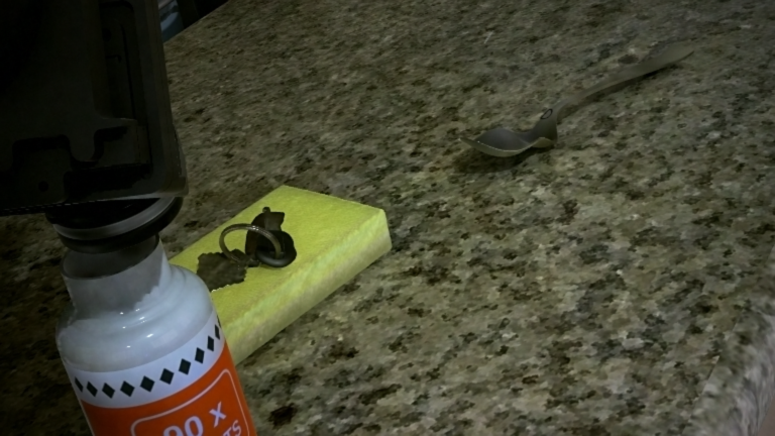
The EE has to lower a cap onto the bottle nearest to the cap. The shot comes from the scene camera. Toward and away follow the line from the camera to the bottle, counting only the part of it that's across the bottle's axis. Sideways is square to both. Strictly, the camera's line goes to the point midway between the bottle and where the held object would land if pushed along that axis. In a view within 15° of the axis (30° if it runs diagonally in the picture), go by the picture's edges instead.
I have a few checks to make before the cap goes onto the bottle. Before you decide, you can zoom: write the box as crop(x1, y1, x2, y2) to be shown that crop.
crop(0, 100, 270, 370)
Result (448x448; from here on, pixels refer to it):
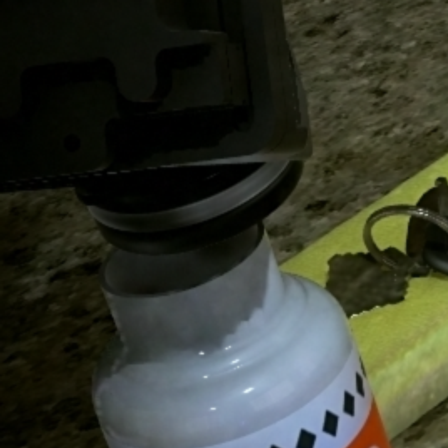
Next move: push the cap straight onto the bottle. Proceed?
Not yet. Swing the cap's back end 2.2° to the right and 5.9° further from the camera, pivoting on its bottom. Move the cap 7.2 mm to the left and 8.0 mm nearer to the camera. Then slide it straight on.
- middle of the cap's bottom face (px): [201, 190]
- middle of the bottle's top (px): [181, 251]
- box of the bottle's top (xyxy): [98, 207, 264, 298]
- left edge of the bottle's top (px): [97, 280]
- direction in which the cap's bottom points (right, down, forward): [0.20, 0.80, 0.56]
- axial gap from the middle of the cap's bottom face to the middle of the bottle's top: 6.7 mm
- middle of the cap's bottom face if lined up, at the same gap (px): [170, 220]
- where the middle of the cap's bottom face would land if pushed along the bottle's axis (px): [212, 220]
